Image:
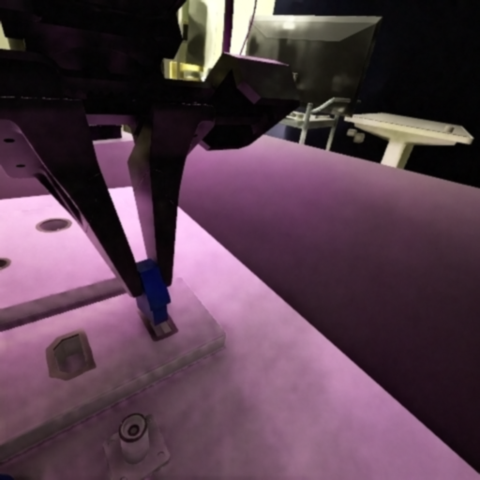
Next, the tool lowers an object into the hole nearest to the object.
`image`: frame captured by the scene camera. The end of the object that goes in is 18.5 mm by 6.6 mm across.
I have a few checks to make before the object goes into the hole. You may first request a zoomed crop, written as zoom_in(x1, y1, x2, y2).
zoom_in(90, 250, 210, 370)
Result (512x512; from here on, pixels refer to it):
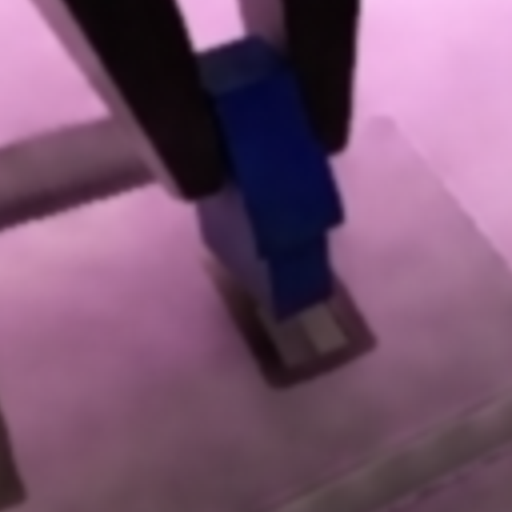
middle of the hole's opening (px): (285, 296)
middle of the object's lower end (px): (266, 268)
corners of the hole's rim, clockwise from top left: (222, 253), (284, 231), (352, 342), (286, 369)
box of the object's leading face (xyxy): [201, 218, 334, 325]
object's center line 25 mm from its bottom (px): (236, 69)
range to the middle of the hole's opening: 14.5 cm
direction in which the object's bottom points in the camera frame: [-0.01, 0.92, 0.40]
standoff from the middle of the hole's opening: 5.7 mm
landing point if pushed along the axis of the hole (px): (267, 305)
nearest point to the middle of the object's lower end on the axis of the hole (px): (284, 259)
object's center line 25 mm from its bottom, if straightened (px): (258, 87)
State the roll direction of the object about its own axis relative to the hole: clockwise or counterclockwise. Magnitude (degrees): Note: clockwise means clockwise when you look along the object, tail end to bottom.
counterclockwise, 5.8°
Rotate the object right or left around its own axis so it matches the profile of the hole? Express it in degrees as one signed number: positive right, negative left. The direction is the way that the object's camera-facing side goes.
-5.8
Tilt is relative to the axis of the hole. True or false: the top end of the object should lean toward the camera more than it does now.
True
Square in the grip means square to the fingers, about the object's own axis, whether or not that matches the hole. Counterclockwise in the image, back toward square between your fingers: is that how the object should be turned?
No
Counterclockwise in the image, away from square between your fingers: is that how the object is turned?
Yes
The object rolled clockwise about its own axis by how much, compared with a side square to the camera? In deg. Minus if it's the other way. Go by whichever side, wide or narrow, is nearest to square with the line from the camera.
-21.2
